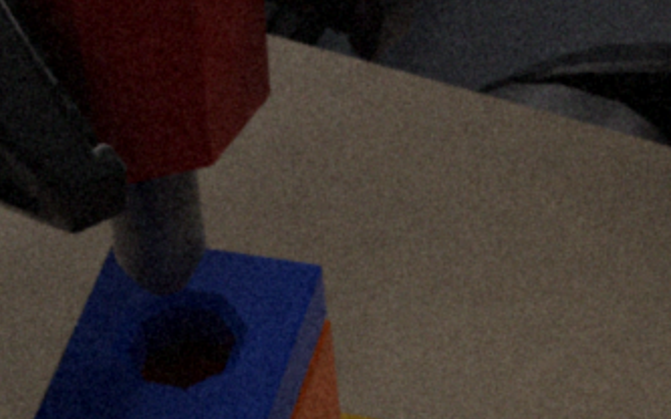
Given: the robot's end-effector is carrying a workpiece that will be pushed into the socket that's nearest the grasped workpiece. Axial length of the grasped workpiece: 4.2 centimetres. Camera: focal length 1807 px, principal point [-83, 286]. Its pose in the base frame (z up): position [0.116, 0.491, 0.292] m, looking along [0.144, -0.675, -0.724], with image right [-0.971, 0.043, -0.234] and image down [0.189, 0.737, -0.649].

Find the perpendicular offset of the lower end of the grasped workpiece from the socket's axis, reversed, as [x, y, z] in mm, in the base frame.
[-0.2, 0.0, 0.0]
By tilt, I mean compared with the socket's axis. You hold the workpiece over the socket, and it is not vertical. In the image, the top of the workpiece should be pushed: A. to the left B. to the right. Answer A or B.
A
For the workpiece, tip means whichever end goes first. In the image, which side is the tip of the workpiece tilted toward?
Left
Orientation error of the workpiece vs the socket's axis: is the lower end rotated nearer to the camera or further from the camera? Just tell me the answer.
Further
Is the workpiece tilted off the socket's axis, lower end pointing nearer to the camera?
No
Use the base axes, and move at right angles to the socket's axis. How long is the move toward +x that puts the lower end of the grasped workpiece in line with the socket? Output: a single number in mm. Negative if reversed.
0
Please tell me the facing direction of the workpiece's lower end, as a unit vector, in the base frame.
[0.03, -0.08, -1.00]
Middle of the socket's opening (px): [179, 337]
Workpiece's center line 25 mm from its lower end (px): [130, 53]
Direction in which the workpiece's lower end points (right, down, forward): [0.20, 0.59, 0.78]
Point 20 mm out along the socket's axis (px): [144, 165]
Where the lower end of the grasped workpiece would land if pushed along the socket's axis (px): [177, 338]
